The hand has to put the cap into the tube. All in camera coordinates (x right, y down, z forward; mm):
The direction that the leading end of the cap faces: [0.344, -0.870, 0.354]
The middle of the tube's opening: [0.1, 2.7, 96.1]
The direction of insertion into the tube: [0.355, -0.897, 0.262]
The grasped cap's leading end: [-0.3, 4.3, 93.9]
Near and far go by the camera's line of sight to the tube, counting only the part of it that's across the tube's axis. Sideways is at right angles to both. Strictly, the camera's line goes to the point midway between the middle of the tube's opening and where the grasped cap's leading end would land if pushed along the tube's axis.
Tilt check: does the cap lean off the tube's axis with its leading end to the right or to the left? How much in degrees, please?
0°
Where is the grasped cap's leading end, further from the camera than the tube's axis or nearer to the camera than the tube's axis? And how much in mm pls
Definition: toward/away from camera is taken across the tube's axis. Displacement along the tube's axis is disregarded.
Nearer, 1.7 mm
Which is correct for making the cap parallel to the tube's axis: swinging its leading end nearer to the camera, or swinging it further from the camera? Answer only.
Nearer
